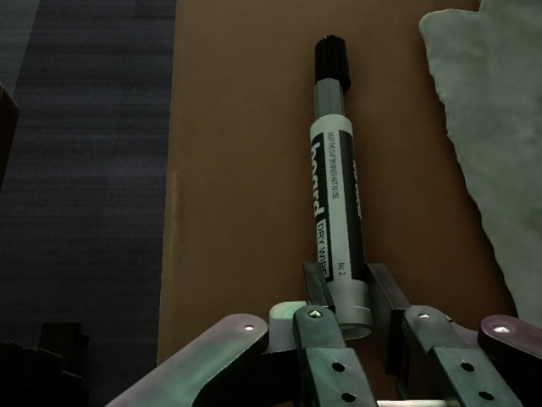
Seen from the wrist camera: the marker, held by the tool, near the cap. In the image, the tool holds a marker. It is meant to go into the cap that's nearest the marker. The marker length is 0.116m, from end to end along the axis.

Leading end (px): (327, 88)
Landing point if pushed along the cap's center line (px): (327, 81)
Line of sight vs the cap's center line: 50°
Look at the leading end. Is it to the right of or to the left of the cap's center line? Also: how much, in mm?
2.6 mm left
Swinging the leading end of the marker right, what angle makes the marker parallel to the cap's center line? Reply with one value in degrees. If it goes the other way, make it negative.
1
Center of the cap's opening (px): (333, 86)
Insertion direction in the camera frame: [0.01, -0.90, 0.45]
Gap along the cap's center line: 4.2 mm
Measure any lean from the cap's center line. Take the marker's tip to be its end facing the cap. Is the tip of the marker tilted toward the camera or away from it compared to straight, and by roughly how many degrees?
Away from the camera, 5°
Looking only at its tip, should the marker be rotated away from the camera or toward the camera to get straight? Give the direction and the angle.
Toward the camera, 5°
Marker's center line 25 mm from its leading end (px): (330, 128)
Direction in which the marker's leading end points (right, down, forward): [0.01, -0.85, 0.53]
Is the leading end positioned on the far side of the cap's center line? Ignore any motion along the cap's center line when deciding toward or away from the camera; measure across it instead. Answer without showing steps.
No
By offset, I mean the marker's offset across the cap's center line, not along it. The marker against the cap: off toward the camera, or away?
toward the camera
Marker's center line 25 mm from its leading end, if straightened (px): (330, 132)
